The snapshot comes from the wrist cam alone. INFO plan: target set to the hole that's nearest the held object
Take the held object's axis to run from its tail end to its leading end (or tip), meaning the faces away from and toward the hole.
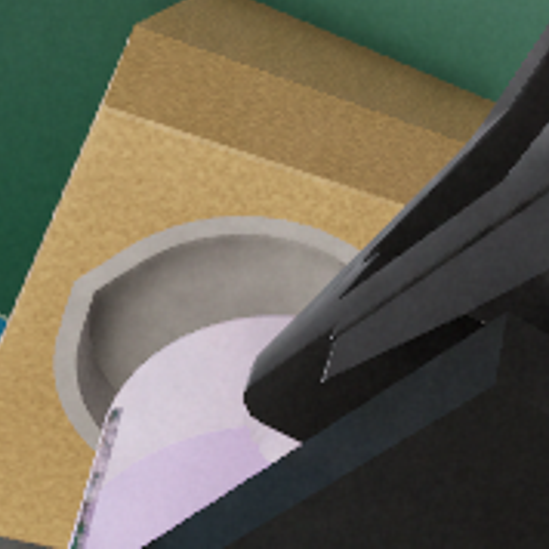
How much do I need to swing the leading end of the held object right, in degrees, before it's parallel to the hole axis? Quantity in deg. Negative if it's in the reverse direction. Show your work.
Leading end at [274, 440]
10 mm back along its center line: [270, 479]
If it were straight, that would be at [271, 479]
The difference has a component of 1.2 px left
At about 5.45 px/mm, that's 1.2 / 5.45 = 0.2 mm
Its tail end leans asin(0.2 / 10) = 1° that way, so its leading end points right
=> -1
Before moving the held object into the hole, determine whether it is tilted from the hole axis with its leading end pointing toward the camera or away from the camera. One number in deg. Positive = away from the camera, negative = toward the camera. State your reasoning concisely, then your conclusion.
If it were straight, the held object would be seen about 43° from end-on
It's seen about 44° from end-on
Its tail end leans 44 - 43 = 1° away from the camera, so its leading end points toward the camera
=> -1
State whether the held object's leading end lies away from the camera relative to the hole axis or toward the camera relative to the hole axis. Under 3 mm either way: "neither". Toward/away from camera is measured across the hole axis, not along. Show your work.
Leading end at [274, 440], hole at [240, 364]
Gap along the axis ≈ 34.8 mm
Pushed straight in, it lands at [283, 328]
Its miss has a component of 37.1 px toward the camera
Scale that way ≈ 3.66 px/mm
Offset = 37.1 / 3.66 = 10.1 mm
=> toward
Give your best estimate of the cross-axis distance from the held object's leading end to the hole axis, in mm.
13.2
